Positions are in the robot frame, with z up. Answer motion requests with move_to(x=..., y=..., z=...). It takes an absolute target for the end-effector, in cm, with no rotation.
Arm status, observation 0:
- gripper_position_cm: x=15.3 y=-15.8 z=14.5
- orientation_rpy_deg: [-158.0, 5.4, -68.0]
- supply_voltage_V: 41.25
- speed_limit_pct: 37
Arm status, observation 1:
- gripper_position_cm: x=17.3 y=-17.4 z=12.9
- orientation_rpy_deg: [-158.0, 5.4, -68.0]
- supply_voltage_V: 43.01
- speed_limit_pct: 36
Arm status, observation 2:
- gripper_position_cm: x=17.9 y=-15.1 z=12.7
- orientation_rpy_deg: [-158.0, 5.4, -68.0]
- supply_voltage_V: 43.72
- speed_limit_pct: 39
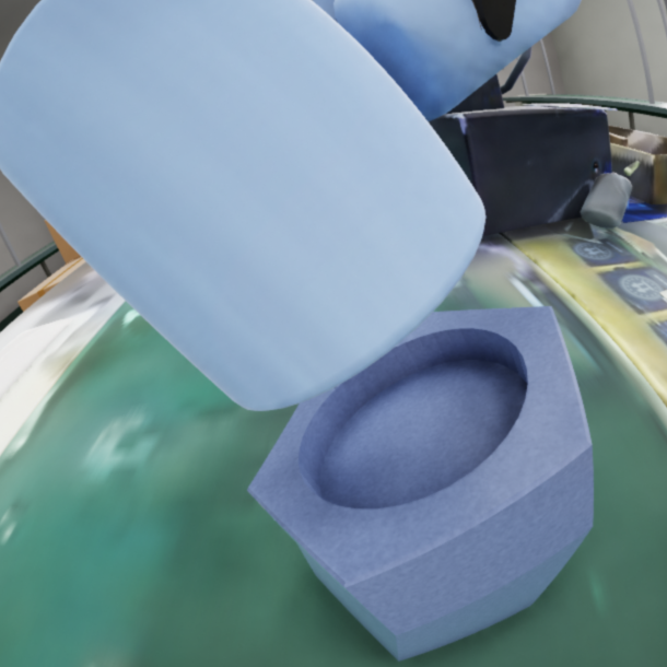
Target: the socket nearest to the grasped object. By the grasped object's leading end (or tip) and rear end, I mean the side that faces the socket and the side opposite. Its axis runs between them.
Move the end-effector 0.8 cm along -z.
move_to(x=17.9, y=-15.1, z=11.9)
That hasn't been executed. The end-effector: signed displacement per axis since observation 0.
x=2.6 y=0.7 z=-1.8
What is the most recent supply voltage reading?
43.72 V
